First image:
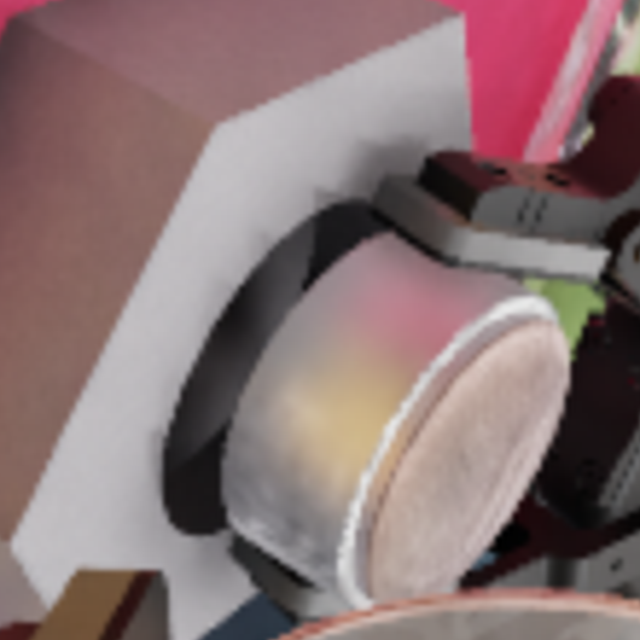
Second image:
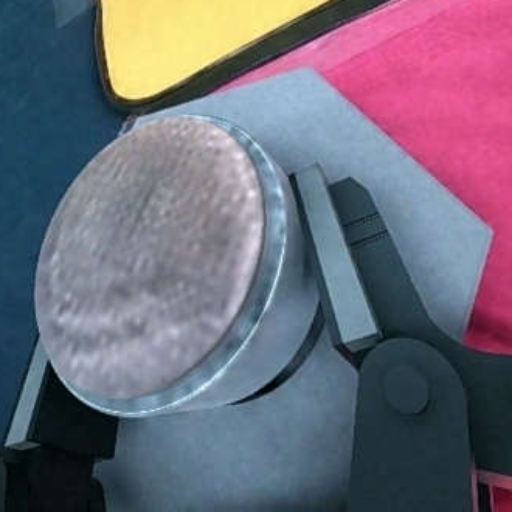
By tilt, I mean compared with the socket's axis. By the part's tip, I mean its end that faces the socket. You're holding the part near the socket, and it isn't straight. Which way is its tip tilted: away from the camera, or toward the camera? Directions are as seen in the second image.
toward
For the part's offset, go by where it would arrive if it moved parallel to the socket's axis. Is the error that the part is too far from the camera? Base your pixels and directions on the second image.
No
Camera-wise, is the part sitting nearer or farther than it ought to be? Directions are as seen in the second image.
nearer
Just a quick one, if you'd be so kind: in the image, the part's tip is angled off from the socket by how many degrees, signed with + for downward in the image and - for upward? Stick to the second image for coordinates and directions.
+4°
